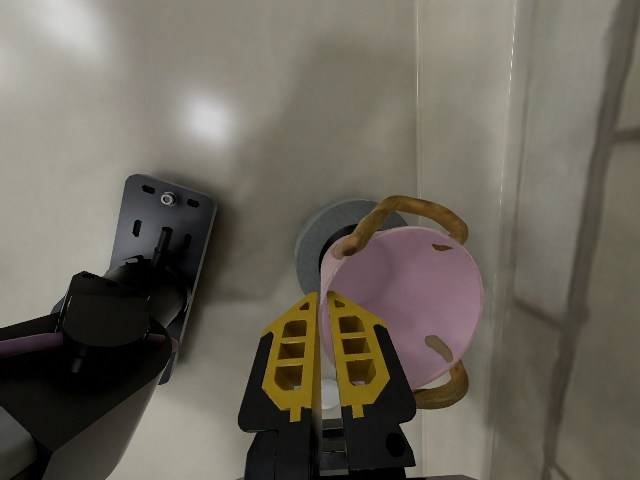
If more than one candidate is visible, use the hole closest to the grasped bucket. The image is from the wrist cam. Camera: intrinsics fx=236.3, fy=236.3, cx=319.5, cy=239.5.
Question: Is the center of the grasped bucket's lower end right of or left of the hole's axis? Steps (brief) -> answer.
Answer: Leading end at (356, 269), hole at (358, 263)
Gap along the axis ≈ 5.8 mm
Pushed straight in, it lands at (355, 267)
Its miss has a component of 2.9 px left
Scale that way ≈ 1.0 px/mm
Offset = 2.9 / 1.0 = 2.9 mm
Answer: Left
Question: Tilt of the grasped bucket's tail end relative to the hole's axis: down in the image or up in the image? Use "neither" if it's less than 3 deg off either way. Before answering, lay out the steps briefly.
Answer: Leading end at (356, 269)
50 mm back along its center line: (377, 288)
If it were straight, that would be at (376, 293)
The difference has a component of 5.2 px up in the image
At about 1.24 px/mm, that's 5.2 / 1.24 = 4.2 mm
Its tail end leans asin(4.2 / 50) = 5° that way, so its leading end points down in the image
Answer: Up
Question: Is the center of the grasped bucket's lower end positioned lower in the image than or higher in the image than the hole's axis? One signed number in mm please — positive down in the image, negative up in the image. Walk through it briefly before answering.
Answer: Leading end at (356, 269), hole at (358, 263)
Gap along the axis ≈ 5.8 mm
Pushed straight in, it lands at (355, 267)
Its miss has a component of 4.1 px down in the image
Scale that way ≈ 0.97 px/mm
Offset = 4.1 / 0.97 = 4.2 mm
Answer: 4.2
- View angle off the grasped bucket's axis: 24 deg
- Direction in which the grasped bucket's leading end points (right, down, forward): [-0.15, -0.16, 0.98]
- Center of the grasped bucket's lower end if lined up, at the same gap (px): (360, 265)
